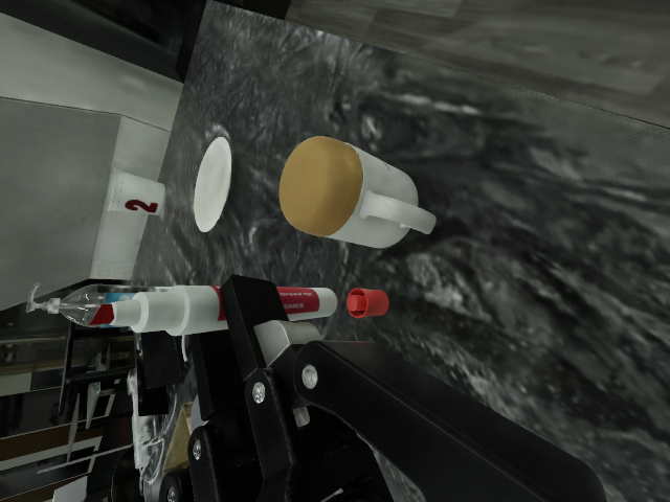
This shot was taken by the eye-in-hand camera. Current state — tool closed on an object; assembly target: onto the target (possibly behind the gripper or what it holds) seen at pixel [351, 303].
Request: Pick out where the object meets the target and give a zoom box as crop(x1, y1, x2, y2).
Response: crop(260, 230, 390, 360)
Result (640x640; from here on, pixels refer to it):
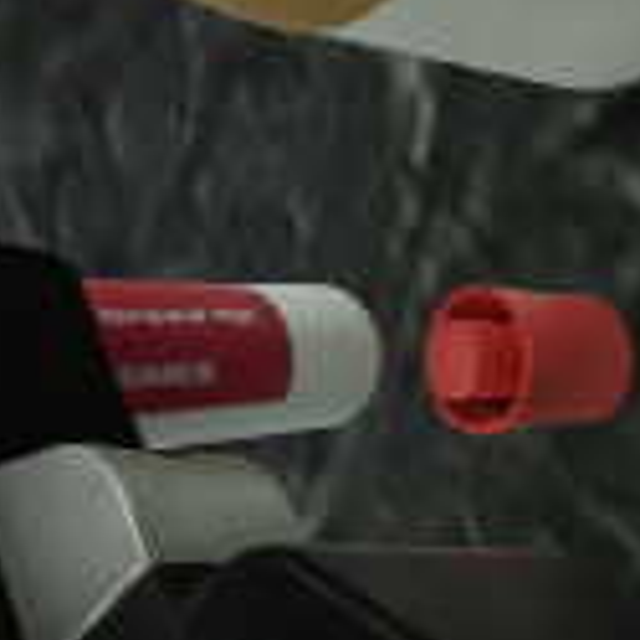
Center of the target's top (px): (450, 360)
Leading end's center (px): (324, 355)
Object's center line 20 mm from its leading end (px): (226, 361)
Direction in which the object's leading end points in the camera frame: [0.53, 0.12, 0.84]
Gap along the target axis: 13.7 mm
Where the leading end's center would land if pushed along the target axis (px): (403, 354)
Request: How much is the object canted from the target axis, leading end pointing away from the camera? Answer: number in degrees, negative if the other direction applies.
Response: 15
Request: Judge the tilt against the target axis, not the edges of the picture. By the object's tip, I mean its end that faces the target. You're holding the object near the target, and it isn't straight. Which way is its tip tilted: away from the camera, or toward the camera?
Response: away
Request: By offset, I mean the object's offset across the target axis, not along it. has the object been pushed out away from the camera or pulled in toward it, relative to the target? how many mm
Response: pushed out away from the camera, 8.4 mm
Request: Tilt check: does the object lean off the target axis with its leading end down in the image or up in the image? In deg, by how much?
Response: 1 degree up
